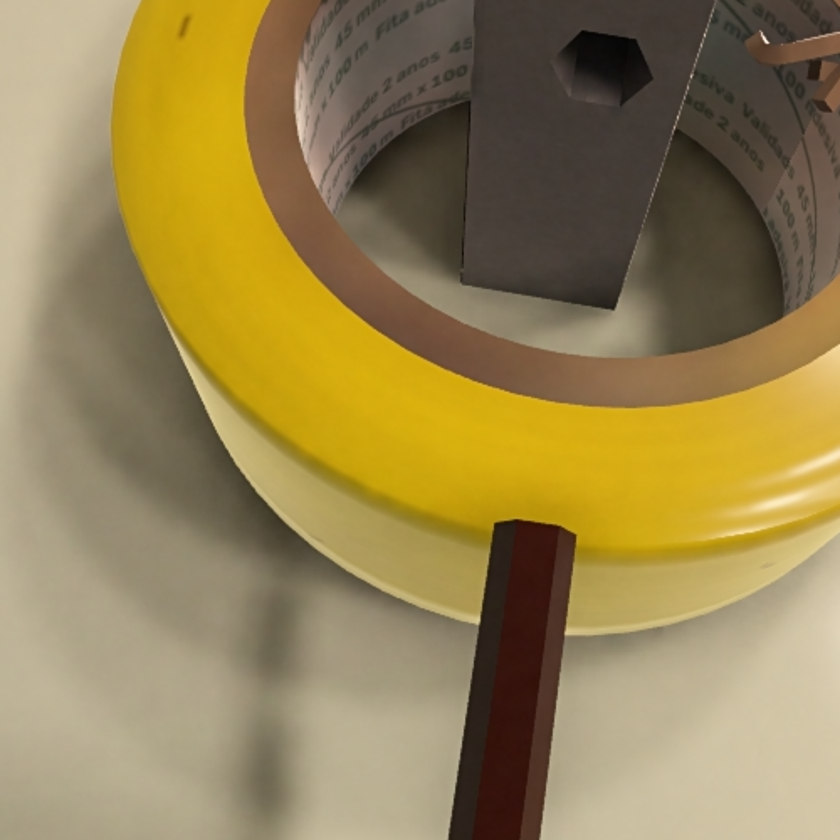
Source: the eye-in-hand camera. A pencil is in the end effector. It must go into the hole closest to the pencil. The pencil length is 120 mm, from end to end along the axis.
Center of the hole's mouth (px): (601, 70)
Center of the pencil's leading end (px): (535, 527)
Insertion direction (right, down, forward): [0.15, -0.89, 0.43]
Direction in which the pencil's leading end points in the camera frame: [0.14, -0.94, 0.30]
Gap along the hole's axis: 54.9 mm
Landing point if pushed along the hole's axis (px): (604, 71)
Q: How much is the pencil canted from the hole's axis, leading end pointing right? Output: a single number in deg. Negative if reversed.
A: -1
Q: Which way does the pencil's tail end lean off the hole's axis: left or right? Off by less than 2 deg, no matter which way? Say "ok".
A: ok
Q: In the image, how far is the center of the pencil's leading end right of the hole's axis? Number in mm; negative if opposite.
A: 0.3
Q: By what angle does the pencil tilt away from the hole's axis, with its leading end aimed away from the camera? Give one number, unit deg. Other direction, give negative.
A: -8
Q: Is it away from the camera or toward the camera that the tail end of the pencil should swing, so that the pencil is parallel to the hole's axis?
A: Toward
